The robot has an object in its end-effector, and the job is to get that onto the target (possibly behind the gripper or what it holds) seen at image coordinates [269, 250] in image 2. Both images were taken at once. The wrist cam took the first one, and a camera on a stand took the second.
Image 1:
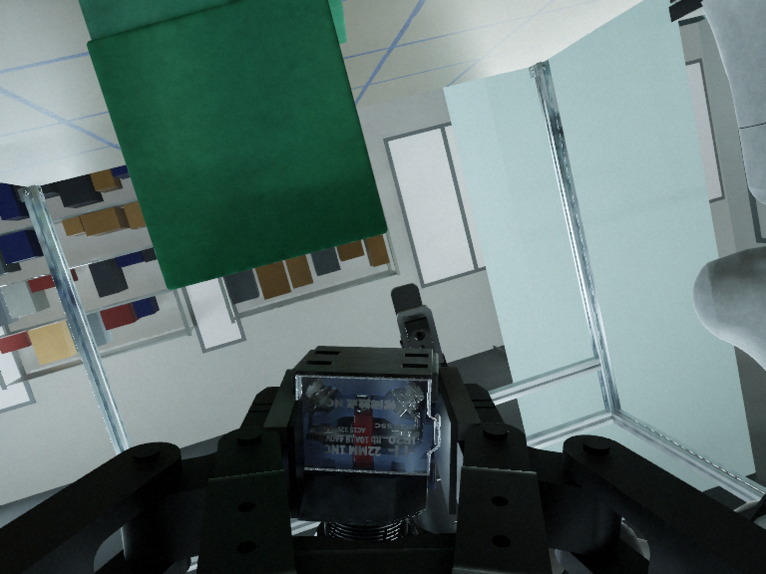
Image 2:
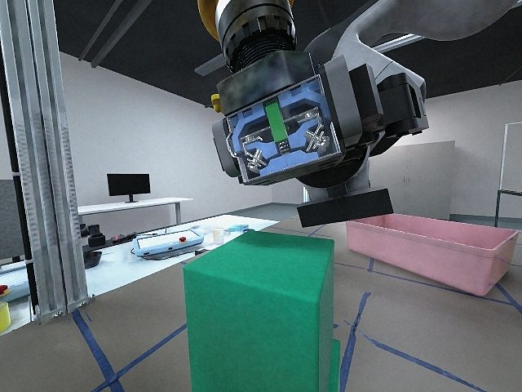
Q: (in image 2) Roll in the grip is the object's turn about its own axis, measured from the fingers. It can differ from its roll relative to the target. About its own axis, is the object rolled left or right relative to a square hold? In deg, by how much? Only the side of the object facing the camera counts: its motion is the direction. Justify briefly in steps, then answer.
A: Across its leading end, its midline runs from (254, 186) to (344, 159)
Square in the fingers, that would run from (256, 186) to (344, 159)
So it's rolled about 7° right
Final answer: 7° right

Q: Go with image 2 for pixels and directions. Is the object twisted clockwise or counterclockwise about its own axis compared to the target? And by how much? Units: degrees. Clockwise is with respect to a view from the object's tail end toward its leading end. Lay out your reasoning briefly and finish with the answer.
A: Across its leading end, its midline runs from (254, 186) to (344, 159)
Matched to the target, that would run from (256, 186) to (344, 159)
So it's rolled about 7° counterclockwise
Final answer: 7° counterclockwise

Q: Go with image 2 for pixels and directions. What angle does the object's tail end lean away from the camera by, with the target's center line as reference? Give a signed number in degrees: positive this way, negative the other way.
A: 6

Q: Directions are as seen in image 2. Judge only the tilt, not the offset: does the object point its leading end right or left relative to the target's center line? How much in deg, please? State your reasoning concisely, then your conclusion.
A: Leading end at (295, 174)
50 mm back along its center line: (262, 51)
If it were straight, that would be at (294, 32)
The difference has a component of 32.4 px left
At about 2.71 px/mm, that's 32.4 / 2.71 = 12.0 mm
Its tail end leans asin(12.0 / 50) = 14° that way, so its leading end points right
Final answer: 14° right

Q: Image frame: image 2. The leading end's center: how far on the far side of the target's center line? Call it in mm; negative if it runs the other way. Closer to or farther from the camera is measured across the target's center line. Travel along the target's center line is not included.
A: -3.0

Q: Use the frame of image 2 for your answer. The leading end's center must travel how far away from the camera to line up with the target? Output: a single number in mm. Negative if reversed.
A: 3.0
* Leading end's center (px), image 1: (369, 358)
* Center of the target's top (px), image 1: (293, 251)
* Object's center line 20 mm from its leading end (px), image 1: (368, 434)
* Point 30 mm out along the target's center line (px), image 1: (326, 364)
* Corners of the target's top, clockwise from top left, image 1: (165, 292), (225, 264), (383, 222), (389, 232)
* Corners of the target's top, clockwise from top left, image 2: (180, 265), (249, 229), (334, 239), (319, 301)
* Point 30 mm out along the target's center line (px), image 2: (267, 178)
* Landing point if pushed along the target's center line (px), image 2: (295, 253)
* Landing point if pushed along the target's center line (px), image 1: (336, 240)
